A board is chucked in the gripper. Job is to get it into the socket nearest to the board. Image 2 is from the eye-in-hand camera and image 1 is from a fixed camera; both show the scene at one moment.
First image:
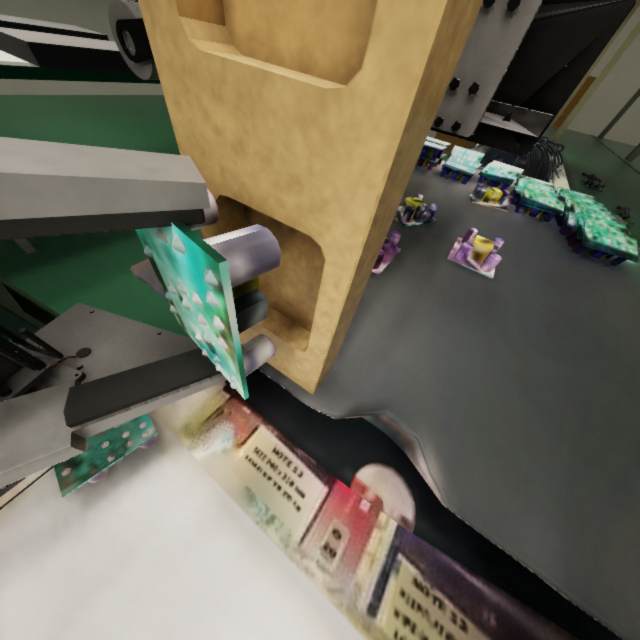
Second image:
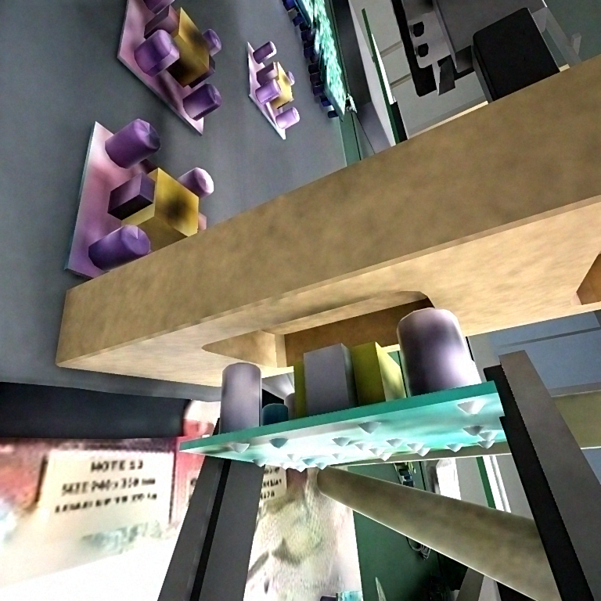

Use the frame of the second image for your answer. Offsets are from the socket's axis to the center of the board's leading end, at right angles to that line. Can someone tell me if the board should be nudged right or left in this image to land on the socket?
It should be nudged left.
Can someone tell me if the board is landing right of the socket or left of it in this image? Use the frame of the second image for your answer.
It's landing right of it.
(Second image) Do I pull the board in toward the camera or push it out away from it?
Push it out away from the camera, 5.1 mm.
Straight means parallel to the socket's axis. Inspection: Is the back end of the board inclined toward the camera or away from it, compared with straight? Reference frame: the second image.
The back end is inclined 10° toward the camera.
